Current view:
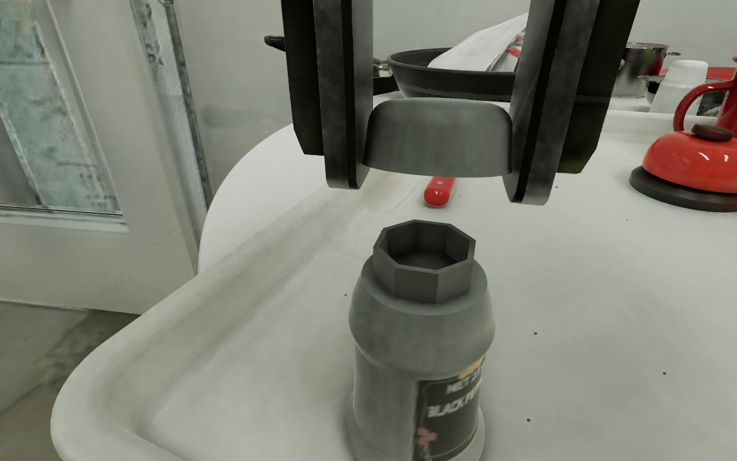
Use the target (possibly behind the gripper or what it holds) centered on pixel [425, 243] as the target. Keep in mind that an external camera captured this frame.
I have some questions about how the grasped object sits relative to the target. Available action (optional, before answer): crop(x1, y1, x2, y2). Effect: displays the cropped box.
crop(300, 20, 560, 280)
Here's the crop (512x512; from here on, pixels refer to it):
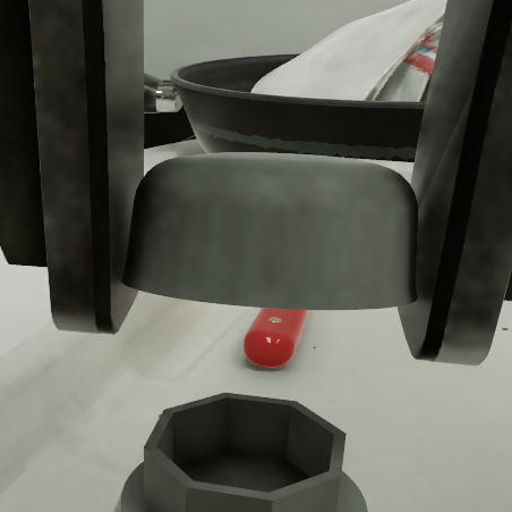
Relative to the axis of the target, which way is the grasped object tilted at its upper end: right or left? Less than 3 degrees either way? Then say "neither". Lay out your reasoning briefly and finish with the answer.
Lower end at (265, 285)
10 mm back along its center line: (273, 188)
If it were straight, that would be at (272, 191)
The difference has a component of 1.8 px right
At about 9.88 px/mm, that's 1.8 / 9.88 = 0.2 mm
Its upper end leans asin(0.2 / 10) = 1° that way, so its lower end points left
So: neither
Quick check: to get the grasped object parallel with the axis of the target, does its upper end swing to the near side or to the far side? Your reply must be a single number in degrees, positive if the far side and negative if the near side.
-13
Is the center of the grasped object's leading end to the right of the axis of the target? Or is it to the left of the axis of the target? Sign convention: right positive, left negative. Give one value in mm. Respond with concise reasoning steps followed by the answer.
Lower end at (265, 285), target at (246, 440)
Gap along the axis ≈ 20.4 mm
Pushed straight on, it lands at (253, 447)
Its miss has a component of 8.0 px right
Scale that way ≈ 8.33 px/mm
Offset = 8.0 / 8.33 = 1.0 mm
So: 1.0
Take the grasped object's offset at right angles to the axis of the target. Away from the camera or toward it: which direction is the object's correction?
Away from the camera.
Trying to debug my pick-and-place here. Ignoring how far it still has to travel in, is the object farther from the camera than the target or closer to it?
Closer
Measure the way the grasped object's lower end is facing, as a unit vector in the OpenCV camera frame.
[-0.04, 0.96, 0.29]
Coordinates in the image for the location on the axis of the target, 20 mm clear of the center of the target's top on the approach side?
(256, 284)
